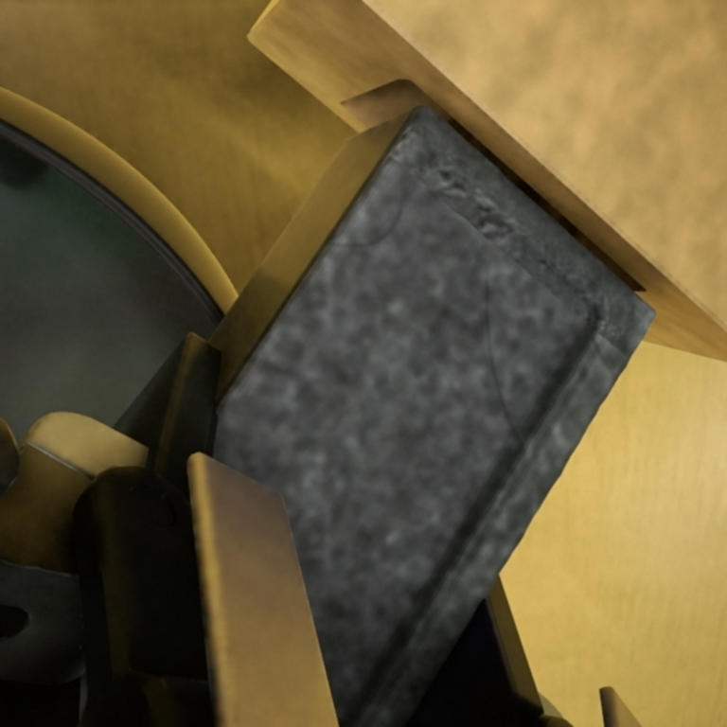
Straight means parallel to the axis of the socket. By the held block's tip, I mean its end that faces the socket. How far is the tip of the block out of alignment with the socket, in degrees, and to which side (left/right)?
2 degrees, left

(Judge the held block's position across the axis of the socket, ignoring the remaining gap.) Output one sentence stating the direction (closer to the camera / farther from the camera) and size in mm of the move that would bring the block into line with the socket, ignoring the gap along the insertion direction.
Move it 5 mm farther from the camera.

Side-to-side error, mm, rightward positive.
4 mm

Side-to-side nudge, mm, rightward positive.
-4 mm

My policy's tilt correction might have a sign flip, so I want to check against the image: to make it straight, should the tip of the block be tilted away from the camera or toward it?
The tip should be tilted toward the camera.

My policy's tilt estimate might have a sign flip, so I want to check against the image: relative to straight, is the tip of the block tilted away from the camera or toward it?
The tip is tilted away from the camera.

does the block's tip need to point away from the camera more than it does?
no
